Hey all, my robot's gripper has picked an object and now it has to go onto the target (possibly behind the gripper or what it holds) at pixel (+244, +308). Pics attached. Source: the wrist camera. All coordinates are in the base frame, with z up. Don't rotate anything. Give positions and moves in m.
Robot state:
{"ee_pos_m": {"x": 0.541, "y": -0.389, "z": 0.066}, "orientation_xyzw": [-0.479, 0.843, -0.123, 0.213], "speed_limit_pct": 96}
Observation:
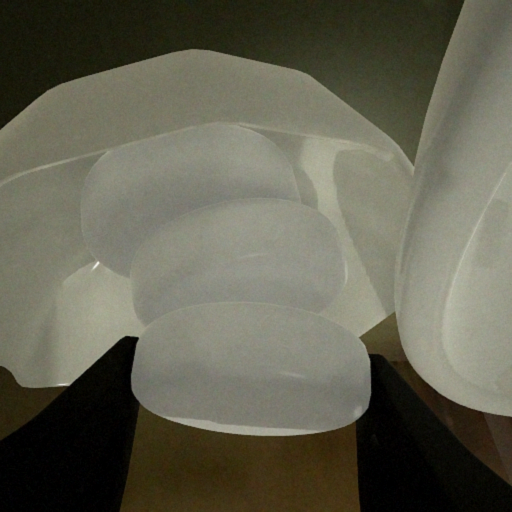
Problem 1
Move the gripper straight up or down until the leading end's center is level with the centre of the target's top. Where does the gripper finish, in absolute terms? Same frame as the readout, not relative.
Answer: {"x": 0.541, "y": -0.389, "z": 0.058}
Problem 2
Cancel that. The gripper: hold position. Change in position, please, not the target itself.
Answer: {"x": 0.000, "y": 0.000, "z": 0.000}
